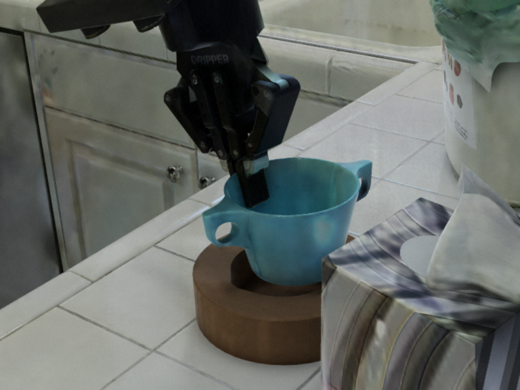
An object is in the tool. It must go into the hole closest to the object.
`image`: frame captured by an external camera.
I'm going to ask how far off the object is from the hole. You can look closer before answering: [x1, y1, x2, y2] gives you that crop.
[160, 140, 400, 380]
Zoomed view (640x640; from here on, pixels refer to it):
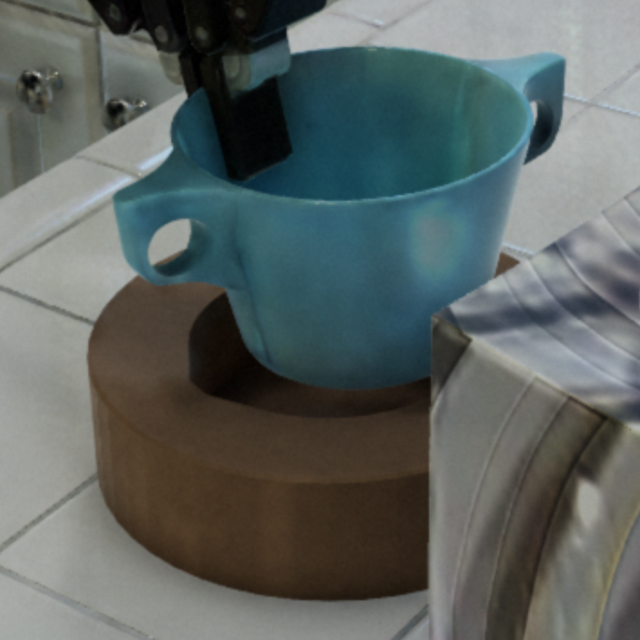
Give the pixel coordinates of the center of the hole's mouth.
[333, 336]
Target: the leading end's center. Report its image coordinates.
[360, 329]
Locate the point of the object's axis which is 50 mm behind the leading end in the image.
[354, 171]
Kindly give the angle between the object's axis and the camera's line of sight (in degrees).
59°
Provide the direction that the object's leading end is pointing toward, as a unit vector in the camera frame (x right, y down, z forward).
[0.05, 0.89, 0.44]
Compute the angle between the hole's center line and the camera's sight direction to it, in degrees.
58°
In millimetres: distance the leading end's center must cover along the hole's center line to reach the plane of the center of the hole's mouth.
3.0 mm
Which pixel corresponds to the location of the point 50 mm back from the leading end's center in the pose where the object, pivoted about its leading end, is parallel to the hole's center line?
[357, 172]
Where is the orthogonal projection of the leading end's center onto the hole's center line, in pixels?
[332, 327]
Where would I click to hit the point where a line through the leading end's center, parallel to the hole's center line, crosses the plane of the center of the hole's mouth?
[361, 338]
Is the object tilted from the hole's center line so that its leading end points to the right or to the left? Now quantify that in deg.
Right, 1°
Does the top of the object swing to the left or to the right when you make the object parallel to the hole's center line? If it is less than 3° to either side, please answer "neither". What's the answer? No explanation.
neither
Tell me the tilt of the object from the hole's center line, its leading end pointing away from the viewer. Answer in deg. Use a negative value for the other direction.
-1
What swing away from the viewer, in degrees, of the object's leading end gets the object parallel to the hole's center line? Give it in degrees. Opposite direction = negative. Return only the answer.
1
